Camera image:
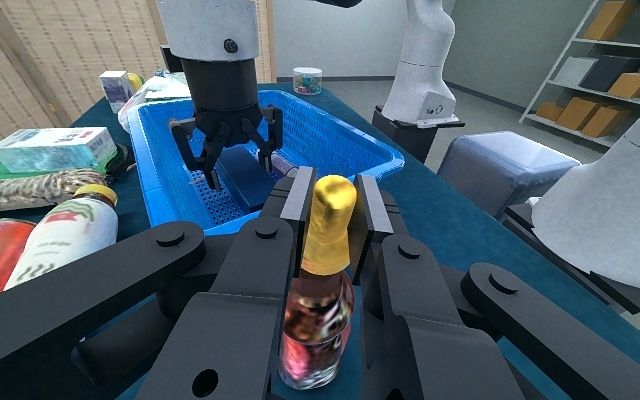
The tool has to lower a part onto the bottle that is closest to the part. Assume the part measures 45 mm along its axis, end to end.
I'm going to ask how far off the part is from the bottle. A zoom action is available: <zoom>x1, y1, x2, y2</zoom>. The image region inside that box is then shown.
<zoom>180, 140, 390, 350</zoom>
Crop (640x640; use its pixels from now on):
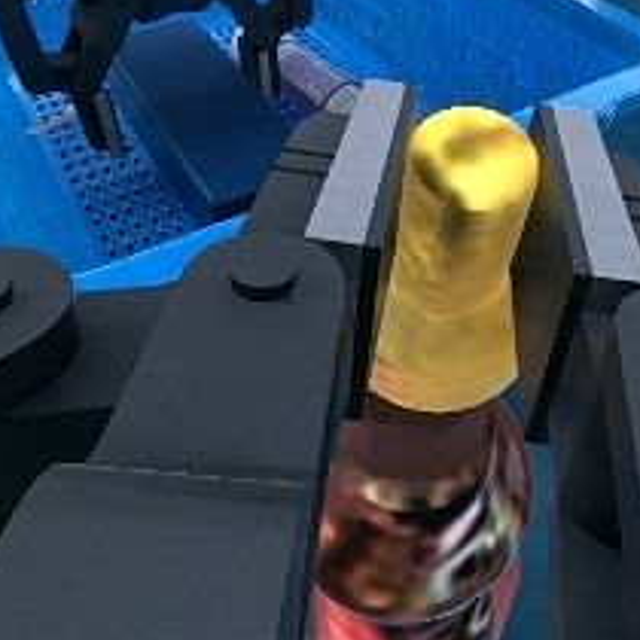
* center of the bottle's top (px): (410,361)
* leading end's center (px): (433,310)
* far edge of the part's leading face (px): (442,222)
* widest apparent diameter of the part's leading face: 206 px
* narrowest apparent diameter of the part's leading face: 190 px
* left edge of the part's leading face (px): (331,298)
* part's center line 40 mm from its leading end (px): (468,179)
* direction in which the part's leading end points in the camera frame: [-0.10, 0.55, 0.83]
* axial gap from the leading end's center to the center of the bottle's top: 8.3 mm
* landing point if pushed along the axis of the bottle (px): (430,340)
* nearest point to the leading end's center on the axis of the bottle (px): (413,330)
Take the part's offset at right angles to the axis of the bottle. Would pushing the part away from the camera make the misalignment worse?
Yes
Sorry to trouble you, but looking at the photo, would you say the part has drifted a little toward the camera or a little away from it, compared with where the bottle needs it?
away
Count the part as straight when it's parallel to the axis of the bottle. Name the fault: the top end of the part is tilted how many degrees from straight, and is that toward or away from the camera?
16 degrees toward the camera
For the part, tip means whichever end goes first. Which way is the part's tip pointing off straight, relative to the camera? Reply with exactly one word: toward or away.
away
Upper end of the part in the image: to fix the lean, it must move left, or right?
left
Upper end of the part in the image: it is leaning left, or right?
right
